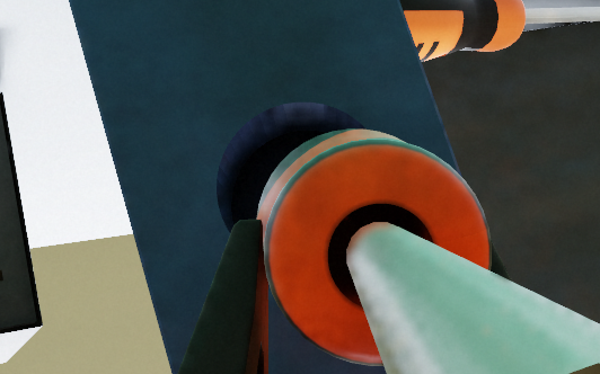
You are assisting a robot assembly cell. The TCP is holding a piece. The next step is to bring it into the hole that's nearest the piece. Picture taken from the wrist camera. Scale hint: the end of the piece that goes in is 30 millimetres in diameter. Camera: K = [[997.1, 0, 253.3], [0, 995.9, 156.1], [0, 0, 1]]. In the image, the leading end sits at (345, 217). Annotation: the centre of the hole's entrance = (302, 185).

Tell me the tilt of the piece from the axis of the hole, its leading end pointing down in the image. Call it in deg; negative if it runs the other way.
-9.2
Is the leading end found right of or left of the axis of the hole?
right
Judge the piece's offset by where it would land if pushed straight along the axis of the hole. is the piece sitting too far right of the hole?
yes
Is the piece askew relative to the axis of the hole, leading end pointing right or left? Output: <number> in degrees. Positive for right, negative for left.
-1.3
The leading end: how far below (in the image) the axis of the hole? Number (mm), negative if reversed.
7
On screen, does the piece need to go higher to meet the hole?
Yes
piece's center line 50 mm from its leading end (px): (353, 226)
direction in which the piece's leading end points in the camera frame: [0.07, 0.03, 1.00]
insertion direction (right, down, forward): [0.09, 0.19, 0.98]
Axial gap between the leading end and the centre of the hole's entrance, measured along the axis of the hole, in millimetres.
Hard to tell from nearly end-on: about 0 to 6 mm. A look from the side would settle it.
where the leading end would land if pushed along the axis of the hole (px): (345, 218)
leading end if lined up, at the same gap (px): (301, 183)
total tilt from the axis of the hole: 9.3 degrees
